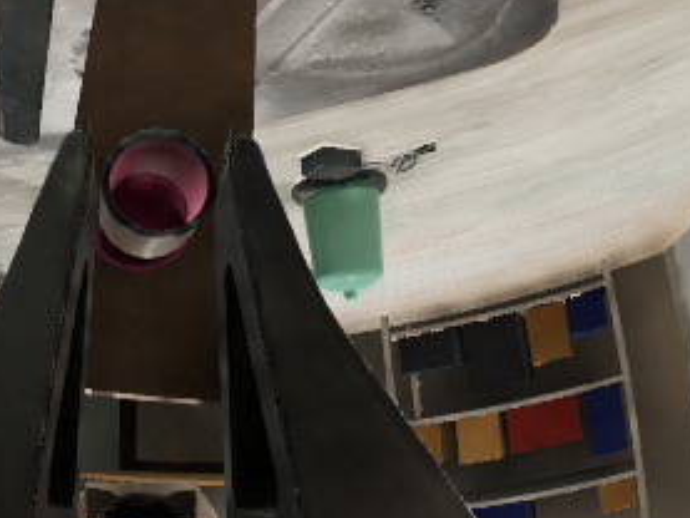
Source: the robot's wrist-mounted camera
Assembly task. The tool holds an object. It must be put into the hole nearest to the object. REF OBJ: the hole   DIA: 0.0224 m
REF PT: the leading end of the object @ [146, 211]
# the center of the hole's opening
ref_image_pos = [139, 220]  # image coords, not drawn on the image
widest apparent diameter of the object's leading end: 96 px
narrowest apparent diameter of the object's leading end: 91 px
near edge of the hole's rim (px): [150, 264]
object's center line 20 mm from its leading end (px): [156, 188]
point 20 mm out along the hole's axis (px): [131, 193]
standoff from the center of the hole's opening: 26 mm
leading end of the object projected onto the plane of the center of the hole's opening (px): [154, 244]
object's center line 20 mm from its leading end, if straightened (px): [138, 177]
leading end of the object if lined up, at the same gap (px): [129, 183]

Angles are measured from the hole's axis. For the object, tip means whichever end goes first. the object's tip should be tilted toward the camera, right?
yes

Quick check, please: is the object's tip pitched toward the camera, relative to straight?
No

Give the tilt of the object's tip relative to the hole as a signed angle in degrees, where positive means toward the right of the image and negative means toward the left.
-7°

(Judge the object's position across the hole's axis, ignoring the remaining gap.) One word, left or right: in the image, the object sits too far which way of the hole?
right

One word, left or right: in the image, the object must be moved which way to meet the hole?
left

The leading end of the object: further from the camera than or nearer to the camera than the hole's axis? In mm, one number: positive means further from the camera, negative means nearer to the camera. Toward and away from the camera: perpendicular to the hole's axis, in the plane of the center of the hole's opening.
-7

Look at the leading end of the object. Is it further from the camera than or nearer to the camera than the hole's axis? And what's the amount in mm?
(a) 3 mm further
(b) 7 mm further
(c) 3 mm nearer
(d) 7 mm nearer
d
